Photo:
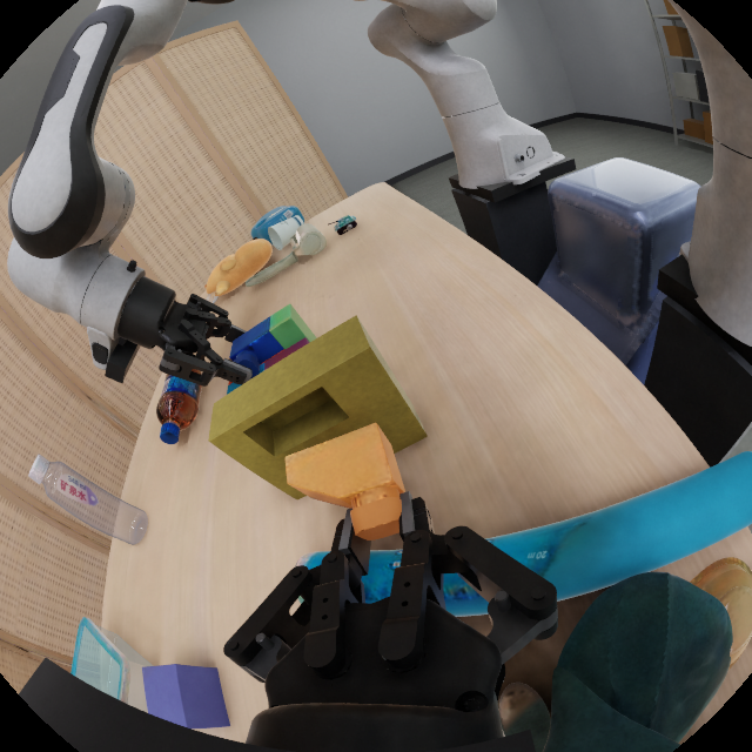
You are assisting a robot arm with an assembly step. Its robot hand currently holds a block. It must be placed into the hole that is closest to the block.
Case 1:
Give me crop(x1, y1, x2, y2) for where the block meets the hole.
crop(160, 340, 440, 620)
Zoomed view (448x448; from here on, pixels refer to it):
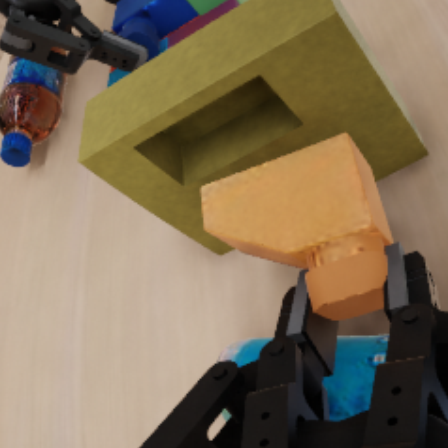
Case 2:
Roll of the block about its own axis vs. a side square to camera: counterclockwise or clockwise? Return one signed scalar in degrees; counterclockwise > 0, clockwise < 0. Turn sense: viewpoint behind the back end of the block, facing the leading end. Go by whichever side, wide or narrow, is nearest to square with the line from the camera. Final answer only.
18
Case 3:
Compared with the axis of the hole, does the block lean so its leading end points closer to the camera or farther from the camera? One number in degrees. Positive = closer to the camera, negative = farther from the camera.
8
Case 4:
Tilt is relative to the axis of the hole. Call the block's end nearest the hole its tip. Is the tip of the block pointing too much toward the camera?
Yes
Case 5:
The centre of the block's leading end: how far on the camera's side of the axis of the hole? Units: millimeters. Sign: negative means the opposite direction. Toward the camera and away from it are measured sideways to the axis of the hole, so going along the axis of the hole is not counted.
-0.7
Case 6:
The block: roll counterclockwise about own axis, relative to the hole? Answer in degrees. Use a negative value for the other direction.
-6
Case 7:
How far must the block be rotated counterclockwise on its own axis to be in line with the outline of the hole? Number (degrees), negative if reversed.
6
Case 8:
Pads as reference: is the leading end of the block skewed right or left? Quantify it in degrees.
Left, 3°
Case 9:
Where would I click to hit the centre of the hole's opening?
(217, 136)
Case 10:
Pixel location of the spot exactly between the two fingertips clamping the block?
(359, 286)
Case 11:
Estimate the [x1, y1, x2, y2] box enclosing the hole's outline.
[132, 74, 304, 187]
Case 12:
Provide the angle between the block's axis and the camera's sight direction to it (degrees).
60°
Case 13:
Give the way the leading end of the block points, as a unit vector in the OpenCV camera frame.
[-0.23, -0.72, 0.65]
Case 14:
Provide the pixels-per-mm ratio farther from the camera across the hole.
1.6
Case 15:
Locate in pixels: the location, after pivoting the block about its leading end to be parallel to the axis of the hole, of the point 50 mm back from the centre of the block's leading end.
(314, 290)
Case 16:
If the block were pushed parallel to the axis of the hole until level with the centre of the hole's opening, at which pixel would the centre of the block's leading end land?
(276, 128)
